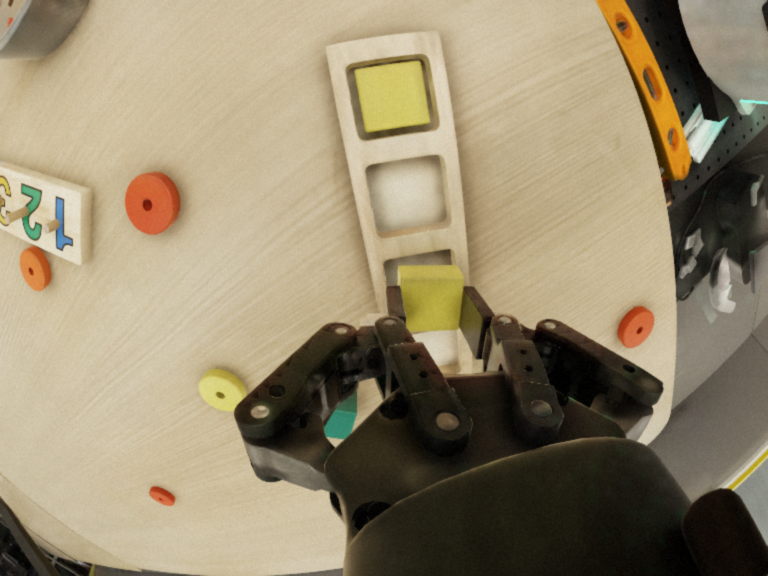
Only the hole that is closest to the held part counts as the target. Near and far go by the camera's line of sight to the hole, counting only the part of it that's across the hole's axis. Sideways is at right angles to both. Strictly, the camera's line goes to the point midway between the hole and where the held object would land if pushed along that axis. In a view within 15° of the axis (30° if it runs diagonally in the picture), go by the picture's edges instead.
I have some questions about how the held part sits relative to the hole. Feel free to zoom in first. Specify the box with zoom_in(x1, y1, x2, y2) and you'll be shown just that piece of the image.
zoom_in(330, 220, 490, 380)
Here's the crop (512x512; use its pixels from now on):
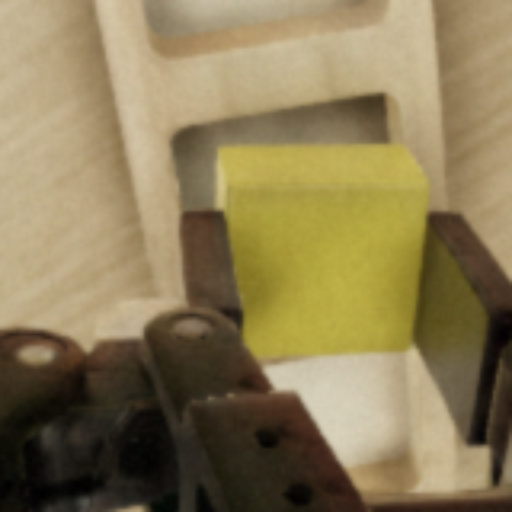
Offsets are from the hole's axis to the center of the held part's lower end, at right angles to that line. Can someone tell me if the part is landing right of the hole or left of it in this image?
It's landing right of it.
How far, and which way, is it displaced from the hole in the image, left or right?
0.8 mm right
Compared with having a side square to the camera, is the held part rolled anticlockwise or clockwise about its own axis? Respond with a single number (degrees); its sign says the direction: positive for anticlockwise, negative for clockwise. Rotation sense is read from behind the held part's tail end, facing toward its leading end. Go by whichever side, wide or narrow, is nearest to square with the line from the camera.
-23
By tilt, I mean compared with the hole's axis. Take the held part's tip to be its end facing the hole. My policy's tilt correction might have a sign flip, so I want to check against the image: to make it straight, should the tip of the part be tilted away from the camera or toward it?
The tip should be tilted toward the camera.
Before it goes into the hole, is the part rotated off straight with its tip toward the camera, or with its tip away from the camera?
It's rotated with its tip away from the camera.
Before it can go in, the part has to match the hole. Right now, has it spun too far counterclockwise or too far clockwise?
clockwise
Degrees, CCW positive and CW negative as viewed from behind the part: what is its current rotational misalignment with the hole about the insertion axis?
-10°
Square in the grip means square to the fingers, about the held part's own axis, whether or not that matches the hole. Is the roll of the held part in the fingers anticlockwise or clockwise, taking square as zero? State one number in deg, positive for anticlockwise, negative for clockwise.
1
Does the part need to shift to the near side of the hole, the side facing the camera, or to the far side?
near
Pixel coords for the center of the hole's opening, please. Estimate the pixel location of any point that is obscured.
[297, 212]
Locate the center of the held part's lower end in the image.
[307, 229]
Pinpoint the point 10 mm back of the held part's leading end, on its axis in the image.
[317, 254]
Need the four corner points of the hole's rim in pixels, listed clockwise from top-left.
[165, 130], [398, 89], [413, 287], [201, 325]
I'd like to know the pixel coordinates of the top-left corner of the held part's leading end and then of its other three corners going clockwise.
[216, 144], [406, 142], [389, 306], [212, 311]
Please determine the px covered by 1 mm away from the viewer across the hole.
5.1
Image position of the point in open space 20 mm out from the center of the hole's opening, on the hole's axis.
[317, 270]
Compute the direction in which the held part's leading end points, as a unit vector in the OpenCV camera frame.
[-0.05, -0.41, 0.91]
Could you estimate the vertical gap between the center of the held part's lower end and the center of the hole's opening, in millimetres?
4.9
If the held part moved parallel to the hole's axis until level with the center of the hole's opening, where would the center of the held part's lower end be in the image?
[303, 216]
